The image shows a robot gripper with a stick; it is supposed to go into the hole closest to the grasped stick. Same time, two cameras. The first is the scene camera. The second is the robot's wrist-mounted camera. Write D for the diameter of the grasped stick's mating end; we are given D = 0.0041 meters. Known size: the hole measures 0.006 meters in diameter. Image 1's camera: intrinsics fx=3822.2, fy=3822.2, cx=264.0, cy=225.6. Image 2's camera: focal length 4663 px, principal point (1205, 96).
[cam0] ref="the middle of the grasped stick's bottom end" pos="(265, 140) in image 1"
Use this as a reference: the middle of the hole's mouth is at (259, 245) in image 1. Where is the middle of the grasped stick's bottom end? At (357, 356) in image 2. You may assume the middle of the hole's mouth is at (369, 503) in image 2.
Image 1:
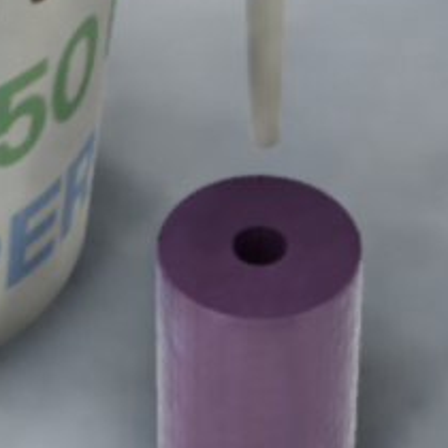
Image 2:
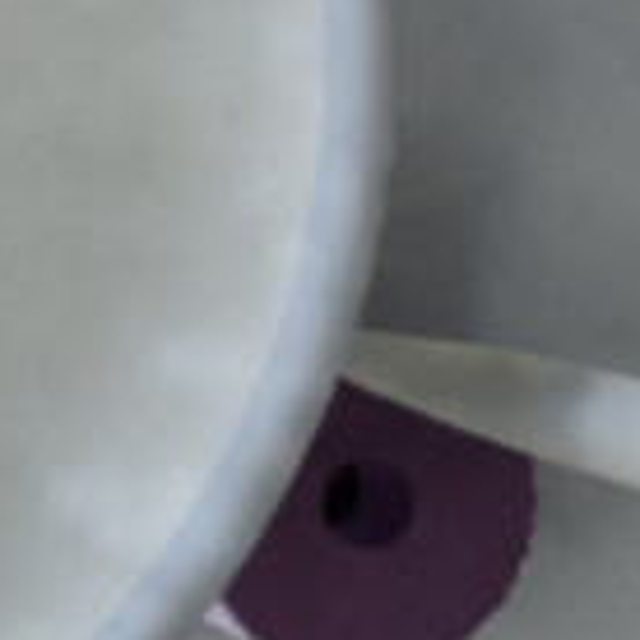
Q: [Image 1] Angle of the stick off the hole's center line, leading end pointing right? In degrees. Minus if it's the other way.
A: +1

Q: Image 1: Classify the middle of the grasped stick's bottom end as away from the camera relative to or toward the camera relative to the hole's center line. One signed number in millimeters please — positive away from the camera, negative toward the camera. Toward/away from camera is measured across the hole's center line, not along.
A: +10.1

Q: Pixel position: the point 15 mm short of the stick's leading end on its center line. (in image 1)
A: (265, 40)

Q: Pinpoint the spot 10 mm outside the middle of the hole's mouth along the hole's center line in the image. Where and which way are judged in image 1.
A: (260, 180)

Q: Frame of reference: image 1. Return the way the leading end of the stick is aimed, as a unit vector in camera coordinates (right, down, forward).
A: [0.00, 0.69, 0.72]

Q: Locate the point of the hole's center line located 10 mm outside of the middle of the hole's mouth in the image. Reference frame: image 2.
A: (401, 513)

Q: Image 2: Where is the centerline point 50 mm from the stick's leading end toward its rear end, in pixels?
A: (540, 406)

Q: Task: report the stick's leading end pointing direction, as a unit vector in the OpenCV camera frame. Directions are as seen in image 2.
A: [-0.37, 0.00, 0.93]

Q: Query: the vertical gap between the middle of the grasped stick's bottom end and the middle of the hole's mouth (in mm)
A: 6.3 mm

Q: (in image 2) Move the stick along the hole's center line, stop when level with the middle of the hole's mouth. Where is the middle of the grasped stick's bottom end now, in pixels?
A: (337, 353)

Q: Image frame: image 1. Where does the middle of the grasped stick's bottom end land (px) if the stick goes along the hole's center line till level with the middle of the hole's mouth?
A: (264, 181)
